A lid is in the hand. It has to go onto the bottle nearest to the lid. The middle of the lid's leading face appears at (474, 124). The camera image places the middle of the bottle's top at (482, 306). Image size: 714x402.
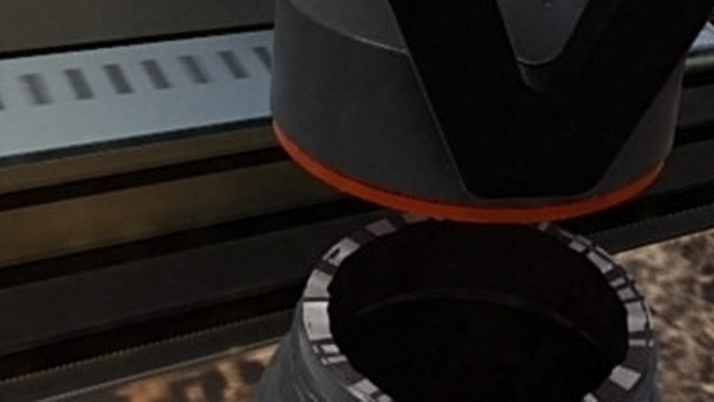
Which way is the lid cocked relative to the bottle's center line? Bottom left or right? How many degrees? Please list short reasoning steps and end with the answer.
Bottom at (474, 124)
10 mm back along its center line: (482, 53)
If it were straight, that would be at (483, 55)
The difference has a component of 1.8 px left
At about 8.04 px/mm, that's 1.8 / 8.04 = 0.2 mm
Its top leans asin(0.2 / 10) = 1° that way, so its bottom points right
Answer: Right, 1°
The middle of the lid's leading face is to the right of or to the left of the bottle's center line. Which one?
Left
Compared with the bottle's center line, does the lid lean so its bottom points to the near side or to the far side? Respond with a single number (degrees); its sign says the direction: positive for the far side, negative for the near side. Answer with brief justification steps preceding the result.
If it were straight, the lid would be seen about 60° from end-on
It's seen about 64° from end-on
Its top leans 64 - 60 = 4° to the far side, so its bottom points to the near side
Answer: -4
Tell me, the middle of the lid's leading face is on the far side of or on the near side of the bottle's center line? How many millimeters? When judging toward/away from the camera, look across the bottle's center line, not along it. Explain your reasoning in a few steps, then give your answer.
Bottom at (474, 124), bottle at (482, 306)
Gap along the axis ≈ 17.1 mm
Pushed straight on, it lands at (458, 234)
Its miss has a component of 68.9 px to the far side
Scale that way ≈ 4.75 px/mm
Offset = 68.9 / 4.75 = 14.5 mm
Answer: Far side, 14.5 mm
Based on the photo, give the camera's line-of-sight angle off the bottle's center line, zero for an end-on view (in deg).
52°
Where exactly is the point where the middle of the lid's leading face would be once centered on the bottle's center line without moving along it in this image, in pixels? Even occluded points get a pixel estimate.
(500, 191)
